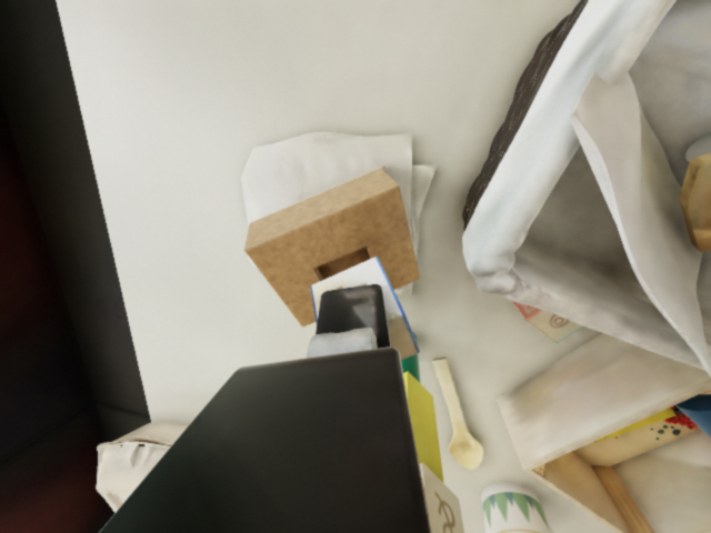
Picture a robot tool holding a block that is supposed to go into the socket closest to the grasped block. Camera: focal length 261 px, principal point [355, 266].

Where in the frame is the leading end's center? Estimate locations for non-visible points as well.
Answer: [355, 291]

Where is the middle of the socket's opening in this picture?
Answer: [349, 277]

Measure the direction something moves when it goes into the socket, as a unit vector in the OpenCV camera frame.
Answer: [-0.22, -0.58, 0.79]

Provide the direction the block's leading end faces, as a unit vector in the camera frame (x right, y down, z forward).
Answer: [-0.24, -0.65, 0.72]

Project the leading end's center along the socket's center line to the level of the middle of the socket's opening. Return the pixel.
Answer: [342, 255]

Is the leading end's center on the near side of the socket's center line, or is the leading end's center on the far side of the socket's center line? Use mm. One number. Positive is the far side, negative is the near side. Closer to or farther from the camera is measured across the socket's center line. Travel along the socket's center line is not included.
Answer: -15.9

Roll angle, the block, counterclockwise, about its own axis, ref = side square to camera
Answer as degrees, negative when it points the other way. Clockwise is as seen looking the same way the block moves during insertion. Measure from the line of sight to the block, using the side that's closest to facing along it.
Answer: 8

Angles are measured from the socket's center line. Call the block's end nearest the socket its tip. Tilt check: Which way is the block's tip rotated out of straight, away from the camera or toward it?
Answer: The tip is rotated 6° toward the camera.
